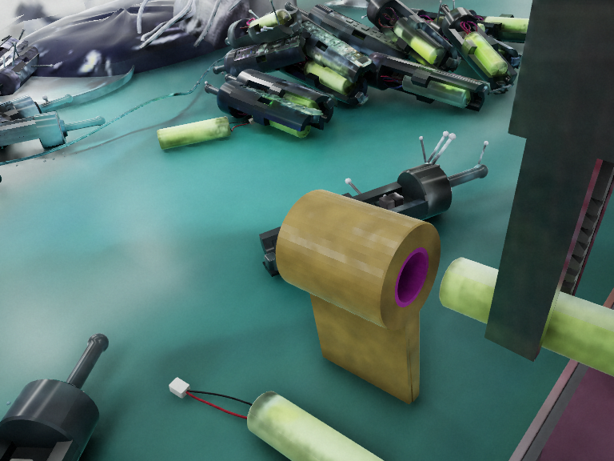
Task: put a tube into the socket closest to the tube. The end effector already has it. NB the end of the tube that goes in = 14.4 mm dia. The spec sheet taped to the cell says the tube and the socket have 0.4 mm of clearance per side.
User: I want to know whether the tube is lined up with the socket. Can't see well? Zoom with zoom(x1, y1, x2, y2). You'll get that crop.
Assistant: zoom(254, 101, 614, 461)
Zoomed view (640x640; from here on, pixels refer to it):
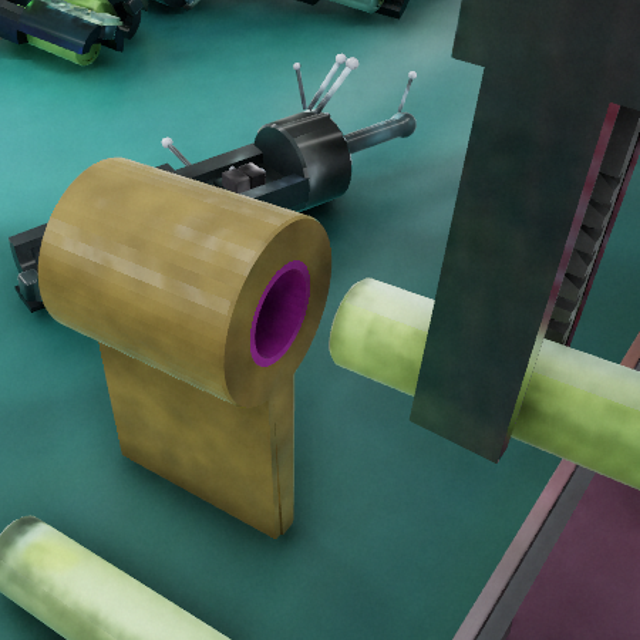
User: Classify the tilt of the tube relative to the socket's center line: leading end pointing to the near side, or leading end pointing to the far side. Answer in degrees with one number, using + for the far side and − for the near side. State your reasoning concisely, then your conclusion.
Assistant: Leading end at (348, 319)
30 mm back along its center line: (545, 394)
If it were straight, that would be at (545, 393)
The difference has a component of 0.4 px to the far side
At about 1.45 px/mm, that's 0.4 / 1.45 = 0.3 mm
Its rear end leans asin(0.3 / 30) = 1° that way, so its leading end points to the near side
Final answer: -1
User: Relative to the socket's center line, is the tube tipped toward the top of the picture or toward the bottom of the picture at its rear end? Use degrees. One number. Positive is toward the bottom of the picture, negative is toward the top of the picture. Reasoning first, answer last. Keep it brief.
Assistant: Leading end at (348, 319)
30 mm back along its center line: (545, 394)
If it were straight, that would be at (545, 393)
The difference has a component of 1.0 px toward the bottom of the picture
At about 7.26 px/mm, that's 1.0 / 7.26 = 0.1 mm
Its rear end leans asin(0.1 / 30) = 0° that way
Final answer: 0
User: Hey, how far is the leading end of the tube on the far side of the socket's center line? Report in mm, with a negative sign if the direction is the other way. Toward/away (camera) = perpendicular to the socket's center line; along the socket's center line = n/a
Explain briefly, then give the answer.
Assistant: Leading end at (348, 319), socket at (281, 314)
Gap along the axis ≈ 10.1 mm
Pushed straight in, it lands at (291, 298)
Its miss has a component of 4.3 px to the far side
Scale that way ≈ 2.63 px/mm
Offset = 4.3 / 2.63 = 1.6 mm
Final answer: 1.6
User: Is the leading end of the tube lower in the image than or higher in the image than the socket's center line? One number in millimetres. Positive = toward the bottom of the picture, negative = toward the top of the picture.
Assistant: -3.0
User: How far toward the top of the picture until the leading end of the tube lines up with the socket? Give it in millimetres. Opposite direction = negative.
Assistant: -3.0
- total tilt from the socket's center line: 1 deg
